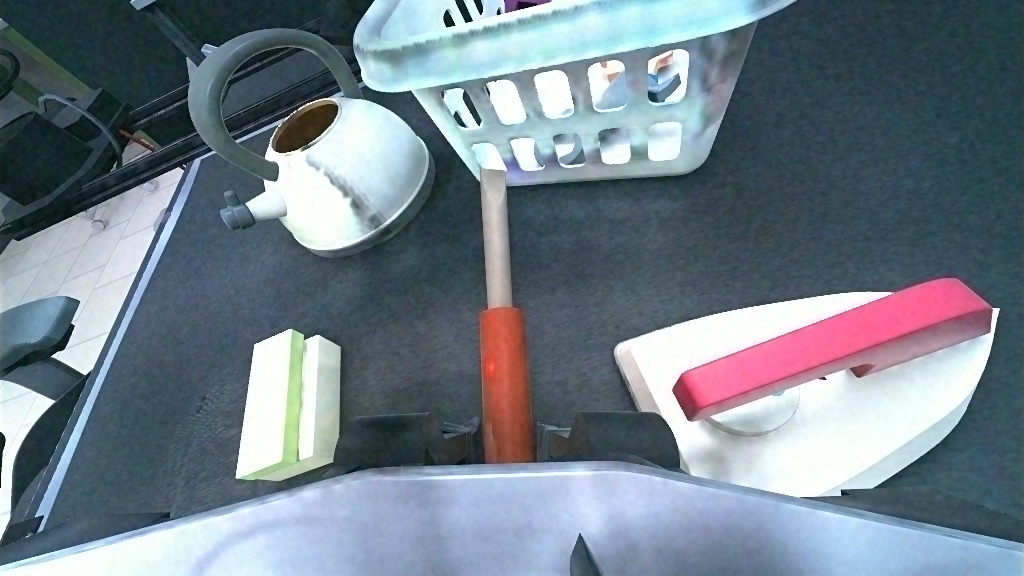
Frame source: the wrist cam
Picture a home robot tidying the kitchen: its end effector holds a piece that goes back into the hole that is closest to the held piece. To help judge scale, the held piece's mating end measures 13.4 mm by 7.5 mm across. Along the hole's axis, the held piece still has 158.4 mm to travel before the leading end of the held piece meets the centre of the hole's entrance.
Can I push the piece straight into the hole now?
Not yet. Tilt the piece's rear end 13° to the left and 5° toward the viewer, pivoting on its leading end. Roll it 12° anticlockwise, as seen from its rear end. Then push it straight in.
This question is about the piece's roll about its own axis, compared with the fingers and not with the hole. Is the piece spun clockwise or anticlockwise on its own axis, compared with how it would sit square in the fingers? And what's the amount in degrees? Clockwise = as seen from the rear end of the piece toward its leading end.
12° clockwise
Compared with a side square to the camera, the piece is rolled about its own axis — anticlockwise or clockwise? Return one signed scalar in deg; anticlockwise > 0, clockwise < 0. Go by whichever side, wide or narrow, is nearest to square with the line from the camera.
-12
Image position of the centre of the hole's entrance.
(526, 10)
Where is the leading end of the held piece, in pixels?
(492, 170)
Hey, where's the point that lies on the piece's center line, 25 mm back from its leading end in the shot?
(494, 211)
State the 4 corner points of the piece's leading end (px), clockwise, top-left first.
(480, 166), (505, 169), (504, 173), (479, 171)
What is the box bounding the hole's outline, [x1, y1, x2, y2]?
[515, 1, 538, 19]
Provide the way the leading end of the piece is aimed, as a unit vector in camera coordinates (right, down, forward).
[-0.07, -0.93, 0.36]
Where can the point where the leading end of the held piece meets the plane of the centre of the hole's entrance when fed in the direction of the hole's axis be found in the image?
(527, 10)
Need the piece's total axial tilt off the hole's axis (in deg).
14
